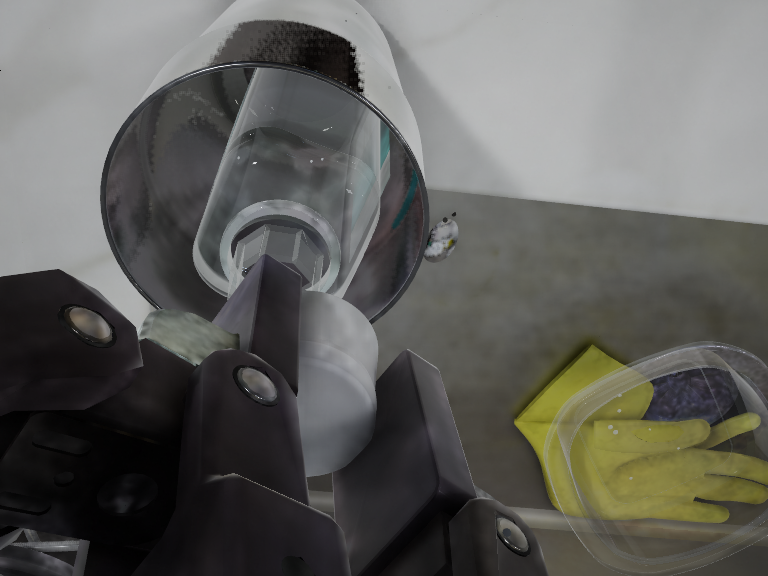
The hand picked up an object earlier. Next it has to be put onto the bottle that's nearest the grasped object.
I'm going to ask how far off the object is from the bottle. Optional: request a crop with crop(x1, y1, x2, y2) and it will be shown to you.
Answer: crop(190, 230, 470, 510)
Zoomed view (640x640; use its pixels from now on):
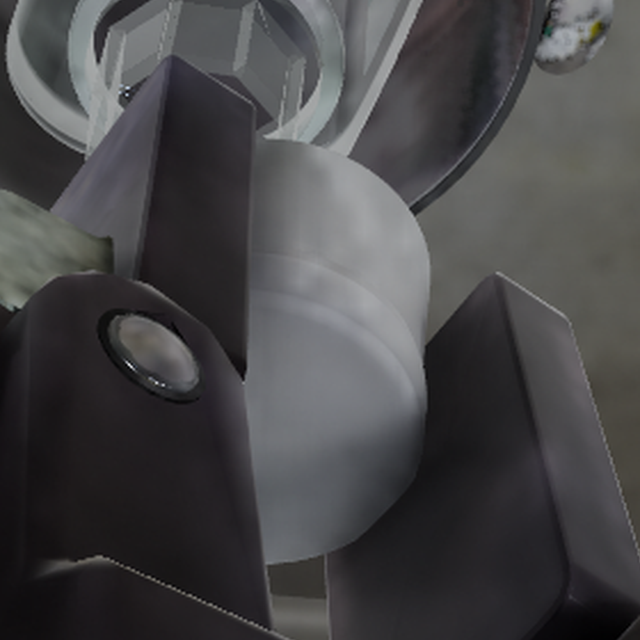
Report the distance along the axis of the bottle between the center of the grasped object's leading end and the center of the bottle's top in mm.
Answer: 20.4 mm
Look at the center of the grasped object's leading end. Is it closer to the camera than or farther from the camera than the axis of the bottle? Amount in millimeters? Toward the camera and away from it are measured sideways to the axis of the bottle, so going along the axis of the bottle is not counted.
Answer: 3.9 mm closer
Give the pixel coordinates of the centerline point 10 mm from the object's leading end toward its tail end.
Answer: [259, 354]
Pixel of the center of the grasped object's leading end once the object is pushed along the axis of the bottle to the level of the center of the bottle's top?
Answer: [290, 118]
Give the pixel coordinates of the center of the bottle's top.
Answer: [190, 143]
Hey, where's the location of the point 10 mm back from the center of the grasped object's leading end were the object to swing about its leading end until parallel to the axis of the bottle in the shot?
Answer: [262, 355]
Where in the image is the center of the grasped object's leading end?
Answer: [272, 268]
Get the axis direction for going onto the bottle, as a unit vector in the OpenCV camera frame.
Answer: [0.00, -0.54, 0.84]
